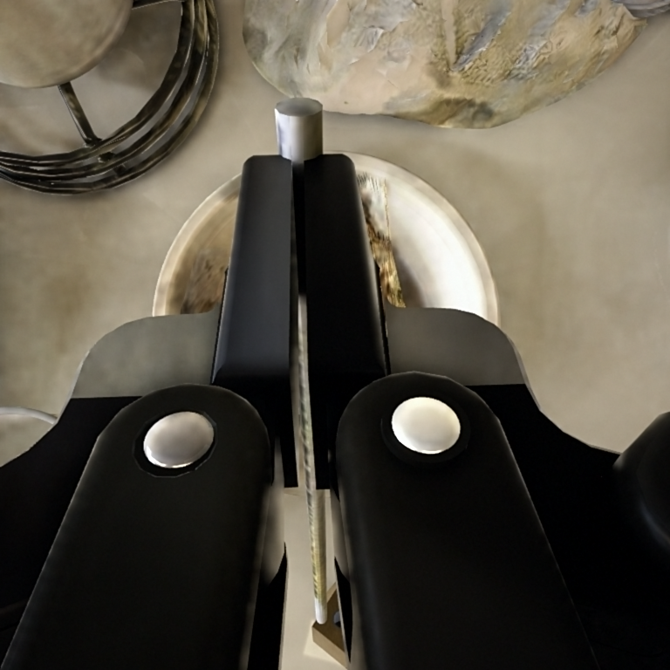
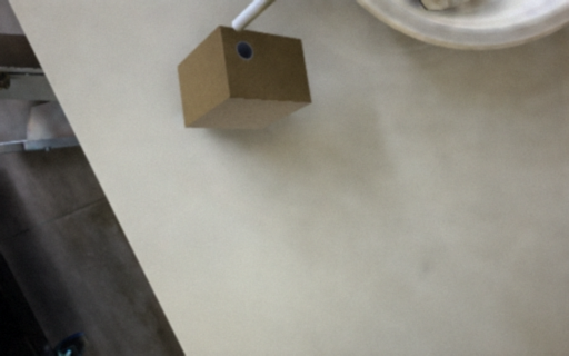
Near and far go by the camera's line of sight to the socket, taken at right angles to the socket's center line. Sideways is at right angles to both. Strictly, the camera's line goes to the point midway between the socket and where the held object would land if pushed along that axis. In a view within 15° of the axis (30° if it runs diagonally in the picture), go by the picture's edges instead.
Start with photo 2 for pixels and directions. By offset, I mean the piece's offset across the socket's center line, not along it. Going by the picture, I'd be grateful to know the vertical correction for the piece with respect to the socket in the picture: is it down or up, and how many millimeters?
Down, 8.1 mm

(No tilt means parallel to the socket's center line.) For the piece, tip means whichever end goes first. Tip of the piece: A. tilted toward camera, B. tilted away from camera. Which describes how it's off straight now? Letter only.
A

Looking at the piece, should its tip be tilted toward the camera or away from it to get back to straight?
away
